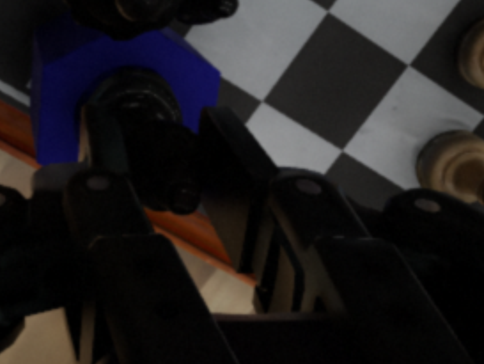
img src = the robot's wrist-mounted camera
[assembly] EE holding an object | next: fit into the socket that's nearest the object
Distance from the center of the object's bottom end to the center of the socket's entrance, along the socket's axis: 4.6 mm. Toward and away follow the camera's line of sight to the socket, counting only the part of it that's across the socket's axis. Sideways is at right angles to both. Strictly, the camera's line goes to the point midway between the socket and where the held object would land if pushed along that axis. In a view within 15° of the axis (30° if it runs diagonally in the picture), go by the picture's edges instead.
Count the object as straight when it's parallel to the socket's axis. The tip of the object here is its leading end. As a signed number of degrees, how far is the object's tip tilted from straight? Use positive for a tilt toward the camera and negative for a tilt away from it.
-7°
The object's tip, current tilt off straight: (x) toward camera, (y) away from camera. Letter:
y
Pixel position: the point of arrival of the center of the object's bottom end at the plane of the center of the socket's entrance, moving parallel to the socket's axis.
(130, 115)
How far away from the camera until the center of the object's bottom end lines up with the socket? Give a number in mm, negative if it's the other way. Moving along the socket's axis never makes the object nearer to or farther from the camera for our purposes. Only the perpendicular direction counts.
0.7
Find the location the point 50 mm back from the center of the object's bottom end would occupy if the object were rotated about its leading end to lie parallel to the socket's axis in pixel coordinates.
(174, 197)
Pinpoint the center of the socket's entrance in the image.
(127, 118)
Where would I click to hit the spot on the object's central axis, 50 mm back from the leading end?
(166, 171)
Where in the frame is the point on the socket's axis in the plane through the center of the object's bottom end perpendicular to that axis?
(130, 124)
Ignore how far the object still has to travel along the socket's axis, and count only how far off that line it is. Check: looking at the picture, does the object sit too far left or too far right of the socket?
Too far right
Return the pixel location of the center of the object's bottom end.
(133, 120)
